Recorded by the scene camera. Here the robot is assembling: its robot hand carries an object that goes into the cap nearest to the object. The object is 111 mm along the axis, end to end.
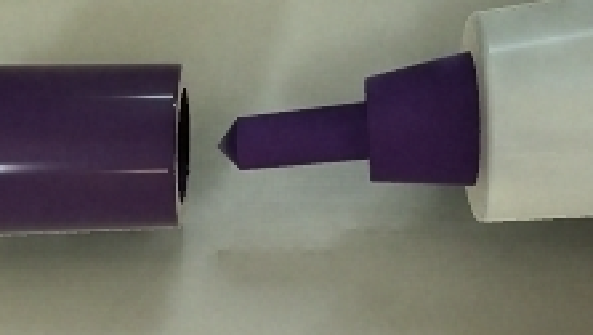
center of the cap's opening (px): (183, 146)
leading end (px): (216, 146)
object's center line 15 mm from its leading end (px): (410, 125)
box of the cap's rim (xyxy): [177, 88, 189, 203]
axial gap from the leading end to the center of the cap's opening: 2.9 mm
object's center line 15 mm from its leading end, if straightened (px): (408, 141)
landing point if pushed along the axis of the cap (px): (183, 147)
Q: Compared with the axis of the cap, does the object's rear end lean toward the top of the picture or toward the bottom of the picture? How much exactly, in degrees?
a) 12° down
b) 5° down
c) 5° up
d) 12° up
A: c
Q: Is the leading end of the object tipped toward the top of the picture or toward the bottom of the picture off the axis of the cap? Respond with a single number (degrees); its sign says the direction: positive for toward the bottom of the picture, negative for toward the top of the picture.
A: +5
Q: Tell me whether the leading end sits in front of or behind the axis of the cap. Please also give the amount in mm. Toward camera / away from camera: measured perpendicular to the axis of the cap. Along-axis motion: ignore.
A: Hard to tell from this view: probably between 10.0 mm in front and 1.0 mm behind. I'd look again from closer, or from another side.
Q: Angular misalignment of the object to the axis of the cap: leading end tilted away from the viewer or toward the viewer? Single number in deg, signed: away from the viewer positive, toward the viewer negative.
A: +4
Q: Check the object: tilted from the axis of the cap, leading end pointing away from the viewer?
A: yes
